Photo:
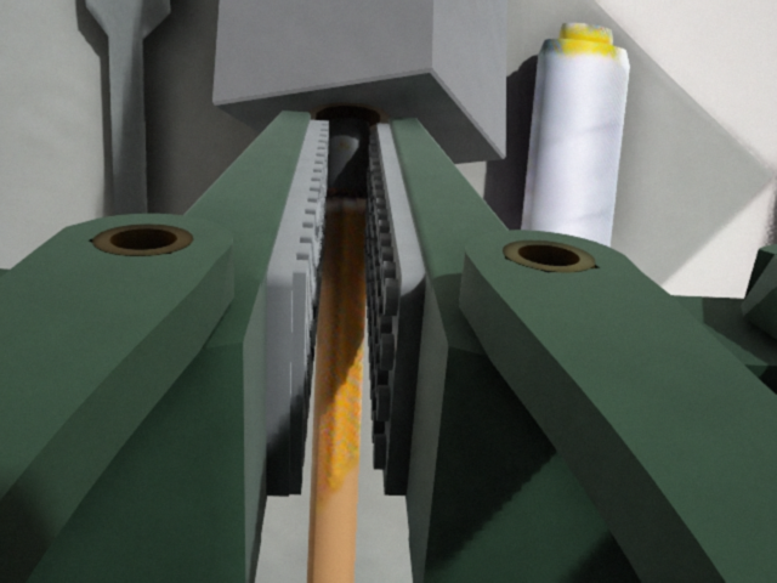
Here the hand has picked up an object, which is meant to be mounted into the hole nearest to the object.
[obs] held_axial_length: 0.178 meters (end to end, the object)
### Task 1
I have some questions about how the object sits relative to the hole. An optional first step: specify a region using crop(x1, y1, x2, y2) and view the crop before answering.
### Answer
crop(210, 30, 440, 260)
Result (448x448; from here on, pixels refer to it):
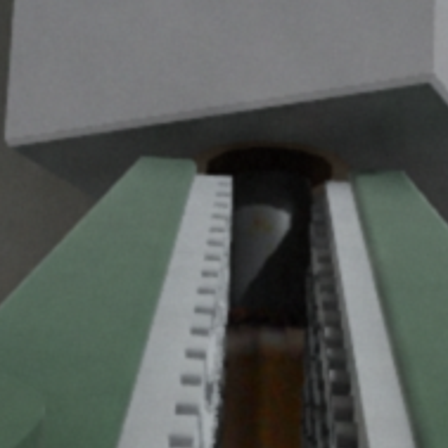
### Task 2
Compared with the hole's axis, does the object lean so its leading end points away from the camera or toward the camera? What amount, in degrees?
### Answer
toward, 10°
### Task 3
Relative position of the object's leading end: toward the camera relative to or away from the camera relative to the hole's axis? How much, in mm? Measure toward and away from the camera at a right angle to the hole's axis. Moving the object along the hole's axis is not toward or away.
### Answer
toward, 1.7 mm
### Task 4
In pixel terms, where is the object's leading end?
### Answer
x=271, y=177
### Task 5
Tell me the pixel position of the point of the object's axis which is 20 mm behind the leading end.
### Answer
x=262, y=410
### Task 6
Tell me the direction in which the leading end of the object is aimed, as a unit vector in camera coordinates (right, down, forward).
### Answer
[0.04, -1.00, -0.02]
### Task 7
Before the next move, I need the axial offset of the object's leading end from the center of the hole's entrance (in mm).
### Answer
1.3 mm
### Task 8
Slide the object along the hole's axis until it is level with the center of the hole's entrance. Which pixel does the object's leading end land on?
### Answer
x=272, y=163
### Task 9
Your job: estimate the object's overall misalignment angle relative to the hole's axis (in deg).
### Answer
10°
